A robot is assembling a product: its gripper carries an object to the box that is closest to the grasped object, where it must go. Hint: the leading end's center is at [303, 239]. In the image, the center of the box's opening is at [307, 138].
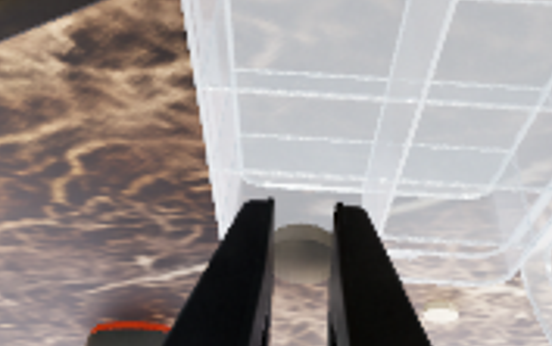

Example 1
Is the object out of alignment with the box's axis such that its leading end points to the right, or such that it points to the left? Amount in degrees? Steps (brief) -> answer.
Leading end at [303, 239]
10 mm back along its center line: [299, 304]
If it were straight, that would be at [299, 310]
The difference has a component of 1.0 px to the left
At about 6.79 px/mm, that's 1.0 / 6.79 = 0.1 mm
Its back end leans asin(0.1 / 10) = 1° that way, so its leading end points to the right
Final answer: right, 1°
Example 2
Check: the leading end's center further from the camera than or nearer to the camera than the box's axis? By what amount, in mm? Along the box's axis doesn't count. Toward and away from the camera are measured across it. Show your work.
Leading end at [303, 239], box at [307, 138]
Gap along the axis ≈ 8.5 mm
Pushed straight in, it lands at [306, 187]
Its miss has a component of 48.1 px further from the camera
Scale that way ≈ 2.9 px/mm
Offset = 48.1 / 2.9 = 16.6 mm
Final answer: further, 16.6 mm
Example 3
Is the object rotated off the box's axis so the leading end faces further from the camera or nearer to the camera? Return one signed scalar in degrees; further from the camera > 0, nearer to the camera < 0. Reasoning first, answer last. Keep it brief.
If it were straight, the object would be seen about 70° from end-on
It's seen about 58° from end-on
Its back end leans 70 - 58 = 12° nearer to the camera, so its leading end points further from the camera
Final answer: 12
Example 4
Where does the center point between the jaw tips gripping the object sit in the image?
[302, 231]
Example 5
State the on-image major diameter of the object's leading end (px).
74 px
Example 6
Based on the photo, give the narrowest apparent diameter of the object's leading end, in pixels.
44 px
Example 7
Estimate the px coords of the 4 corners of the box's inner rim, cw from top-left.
[202, 88], [418, 102], [394, 180], [214, 169]
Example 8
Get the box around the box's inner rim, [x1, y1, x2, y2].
[202, 88, 418, 180]
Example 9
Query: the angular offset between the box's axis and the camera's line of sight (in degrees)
62°
